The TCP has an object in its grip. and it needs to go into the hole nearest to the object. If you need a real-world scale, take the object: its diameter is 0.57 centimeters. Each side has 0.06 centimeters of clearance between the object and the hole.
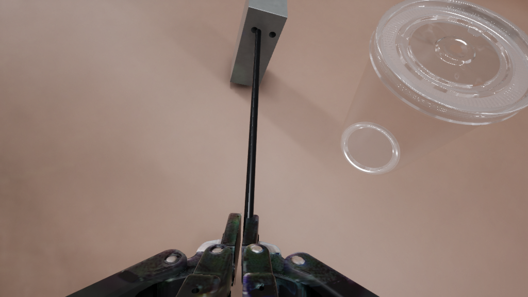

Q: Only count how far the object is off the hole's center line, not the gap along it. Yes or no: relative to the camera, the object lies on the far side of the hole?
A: No
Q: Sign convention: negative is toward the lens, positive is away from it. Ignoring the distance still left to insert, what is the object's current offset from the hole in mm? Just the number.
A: -3.4
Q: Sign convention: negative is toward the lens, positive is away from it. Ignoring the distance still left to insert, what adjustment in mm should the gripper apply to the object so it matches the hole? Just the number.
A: 3.4
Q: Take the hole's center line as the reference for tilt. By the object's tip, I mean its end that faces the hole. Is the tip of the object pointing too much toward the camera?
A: No
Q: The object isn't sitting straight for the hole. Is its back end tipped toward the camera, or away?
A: Toward
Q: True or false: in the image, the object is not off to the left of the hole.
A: True
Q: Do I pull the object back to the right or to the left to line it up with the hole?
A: left
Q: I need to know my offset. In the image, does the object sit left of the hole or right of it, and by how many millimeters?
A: Right of it, 3.8 mm
